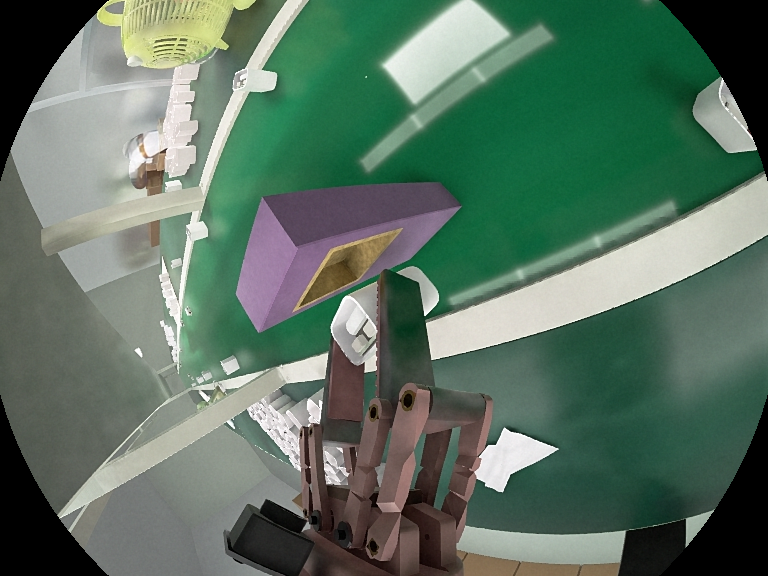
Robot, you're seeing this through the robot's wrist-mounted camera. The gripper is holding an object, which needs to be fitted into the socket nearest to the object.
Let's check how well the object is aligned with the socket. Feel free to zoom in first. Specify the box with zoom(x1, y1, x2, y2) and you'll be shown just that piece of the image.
zoom(250, 170, 450, 370)
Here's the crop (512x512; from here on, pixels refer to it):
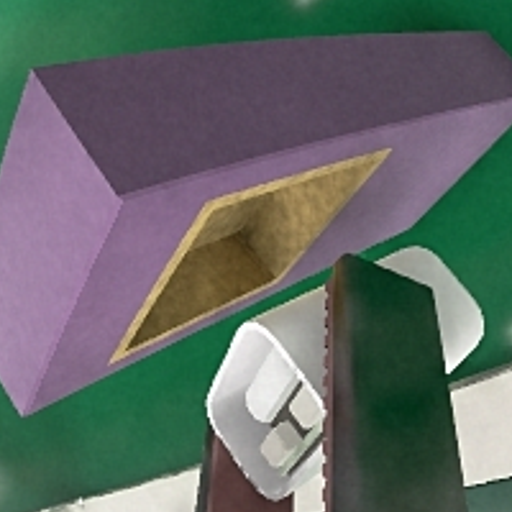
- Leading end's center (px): [305, 321]
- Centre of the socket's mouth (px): [251, 253]
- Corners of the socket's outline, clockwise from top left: [213, 209], [380, 157], [275, 280], [123, 352]
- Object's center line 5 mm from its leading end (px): [319, 339]
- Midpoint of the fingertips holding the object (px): [310, 348]
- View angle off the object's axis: 74 degrees
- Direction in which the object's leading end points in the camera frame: [-0.60, -0.75, 0.26]
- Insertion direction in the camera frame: [-0.61, -0.78, 0.14]
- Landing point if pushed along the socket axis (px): [257, 259]
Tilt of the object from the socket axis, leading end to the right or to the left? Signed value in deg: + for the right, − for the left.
0
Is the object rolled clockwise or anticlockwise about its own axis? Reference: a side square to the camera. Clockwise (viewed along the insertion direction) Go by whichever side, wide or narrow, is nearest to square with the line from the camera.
Clockwise
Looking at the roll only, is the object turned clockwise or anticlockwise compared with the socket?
Anticlockwise
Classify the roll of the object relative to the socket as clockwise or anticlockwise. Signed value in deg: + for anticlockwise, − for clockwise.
10
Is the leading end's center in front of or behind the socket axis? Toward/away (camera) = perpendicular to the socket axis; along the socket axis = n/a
Behind
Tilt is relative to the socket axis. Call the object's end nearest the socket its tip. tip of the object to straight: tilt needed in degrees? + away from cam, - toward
-7°
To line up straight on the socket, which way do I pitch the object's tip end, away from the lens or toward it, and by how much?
Toward the lens, 7°
